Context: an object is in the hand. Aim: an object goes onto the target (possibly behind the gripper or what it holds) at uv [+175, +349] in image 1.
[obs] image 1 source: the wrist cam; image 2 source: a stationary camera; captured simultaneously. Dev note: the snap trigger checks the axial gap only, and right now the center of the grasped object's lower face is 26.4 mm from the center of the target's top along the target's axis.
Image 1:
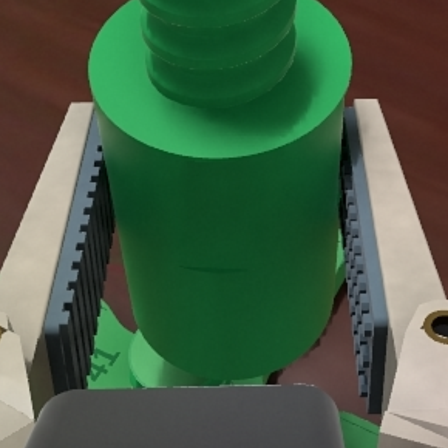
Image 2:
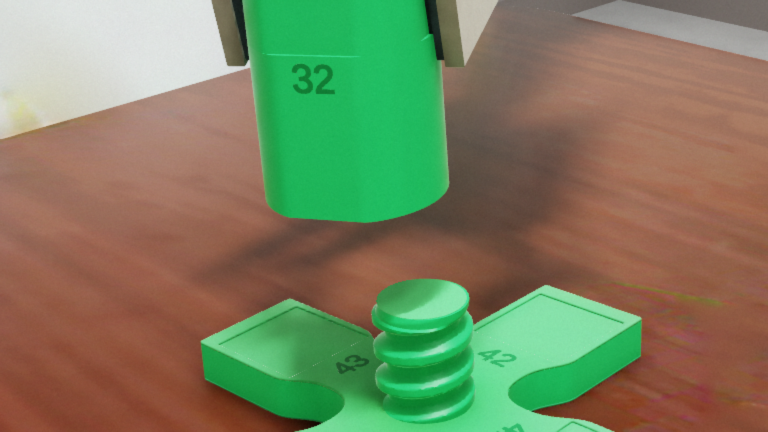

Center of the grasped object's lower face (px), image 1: x=233, y=288
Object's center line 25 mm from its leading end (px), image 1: x=229, y=215
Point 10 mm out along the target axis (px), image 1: x=171, y=326
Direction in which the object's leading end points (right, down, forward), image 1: [-0.02, 0.68, 0.73]
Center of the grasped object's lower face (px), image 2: x=357, y=187
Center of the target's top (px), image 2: x=422, y=298
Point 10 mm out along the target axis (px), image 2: x=420, y=259
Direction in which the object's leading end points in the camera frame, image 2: [0.08, 0.92, 0.38]
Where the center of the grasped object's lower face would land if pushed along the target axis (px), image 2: x=363, y=291
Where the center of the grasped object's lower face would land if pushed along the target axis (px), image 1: x=239, y=352

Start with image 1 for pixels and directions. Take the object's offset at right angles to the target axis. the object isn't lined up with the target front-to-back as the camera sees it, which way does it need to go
back, away from the camera

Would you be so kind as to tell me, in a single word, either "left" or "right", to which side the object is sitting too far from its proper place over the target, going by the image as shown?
right

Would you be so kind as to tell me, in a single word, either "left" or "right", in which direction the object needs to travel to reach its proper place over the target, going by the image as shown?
left

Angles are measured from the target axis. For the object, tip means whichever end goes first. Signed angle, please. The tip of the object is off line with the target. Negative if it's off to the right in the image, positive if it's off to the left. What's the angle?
2°

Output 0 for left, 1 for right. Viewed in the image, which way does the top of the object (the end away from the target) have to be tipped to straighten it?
0
